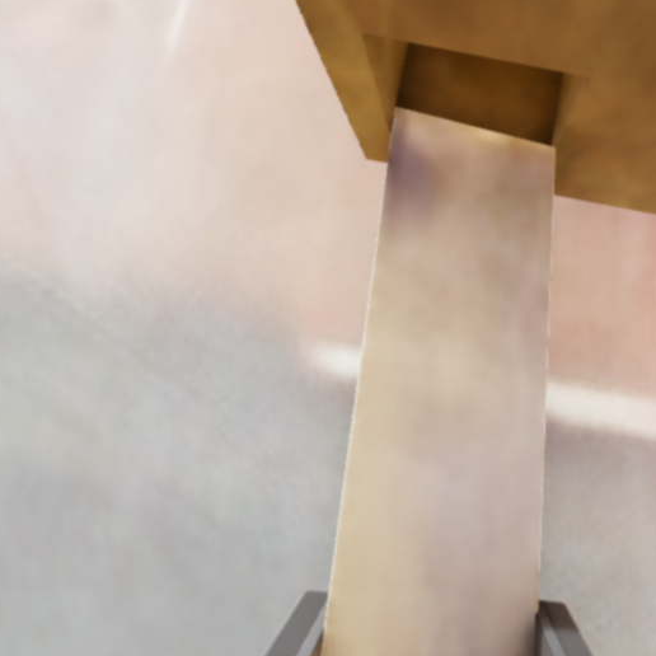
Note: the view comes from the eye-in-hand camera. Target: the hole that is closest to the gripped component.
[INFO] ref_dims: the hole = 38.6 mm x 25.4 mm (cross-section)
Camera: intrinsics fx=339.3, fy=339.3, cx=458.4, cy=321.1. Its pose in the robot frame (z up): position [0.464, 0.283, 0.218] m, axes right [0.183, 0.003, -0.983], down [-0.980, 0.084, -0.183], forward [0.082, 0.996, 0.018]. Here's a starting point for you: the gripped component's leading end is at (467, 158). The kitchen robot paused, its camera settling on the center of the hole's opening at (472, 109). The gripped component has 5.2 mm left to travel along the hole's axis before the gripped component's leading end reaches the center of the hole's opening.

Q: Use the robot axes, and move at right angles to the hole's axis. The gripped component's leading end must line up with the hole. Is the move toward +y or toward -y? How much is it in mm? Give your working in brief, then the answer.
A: Move to the right ≈ -1.0 mm, along [0.00, 0.09, -1.00]
Move away from the viewer ≈ -8.7 mm, along [0.00, 1.00, 0.09]
y: -1.0 × 0.09 + -8.7 × 1.0 = -8.8 mm
Final answer: 8.8 mm -y

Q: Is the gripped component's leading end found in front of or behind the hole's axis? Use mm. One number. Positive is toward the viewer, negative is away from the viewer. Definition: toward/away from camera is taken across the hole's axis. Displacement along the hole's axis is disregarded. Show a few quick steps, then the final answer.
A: Leading end at (467, 158), hole at (472, 109)
Gap along the axis ≈ 5.2 mm
Pushed straight in, it lands at (471, 137)
Its miss has a component of 26.7 px away from the viewer
Scale that way ≈ 3.07 px/mm
Offset = 26.7 / 3.07 = 8.7 mm
Final answer: -8.7

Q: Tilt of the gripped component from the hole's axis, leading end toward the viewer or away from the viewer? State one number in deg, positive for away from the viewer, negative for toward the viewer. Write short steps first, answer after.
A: If it were straight, the gripped component would be seen about 60° from end-on
It's seen about 54° from end-on
Its tail end leans 60 - 54 = 6° toward the viewer, so its leading end points away from the viewer
Final answer: 6

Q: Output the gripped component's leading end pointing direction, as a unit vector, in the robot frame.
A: [0.99, 0.10, 0.09]

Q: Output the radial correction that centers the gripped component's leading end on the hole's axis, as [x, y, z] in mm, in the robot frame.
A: [0.0, -8.7, 0.2]

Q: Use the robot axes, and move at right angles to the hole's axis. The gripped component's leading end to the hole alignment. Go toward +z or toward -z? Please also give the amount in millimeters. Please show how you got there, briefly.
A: Move to the right ≈ -1.0 mm, along [0.00, 0.09, -1.00]
Move away from the viewer ≈ -8.7 mm, along [0.00, 1.00, 0.09]
z: -1.0 × -1.0 + -8.7 × 0.09 = 0.2 mm
Final answer: 0.2 mm +z

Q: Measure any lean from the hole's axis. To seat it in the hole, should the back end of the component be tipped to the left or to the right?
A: left

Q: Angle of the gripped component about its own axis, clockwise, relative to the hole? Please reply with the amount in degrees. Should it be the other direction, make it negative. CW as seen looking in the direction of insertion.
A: 10

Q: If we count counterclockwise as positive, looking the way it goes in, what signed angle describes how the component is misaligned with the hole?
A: -10°

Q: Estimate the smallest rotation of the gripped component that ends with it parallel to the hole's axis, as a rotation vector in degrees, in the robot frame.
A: [0, 5, -6]

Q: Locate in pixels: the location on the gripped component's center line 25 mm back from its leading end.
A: (457, 263)

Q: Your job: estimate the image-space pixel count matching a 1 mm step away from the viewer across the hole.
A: 3.5

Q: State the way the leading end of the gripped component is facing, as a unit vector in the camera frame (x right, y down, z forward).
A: [0.09, -0.98, 0.18]
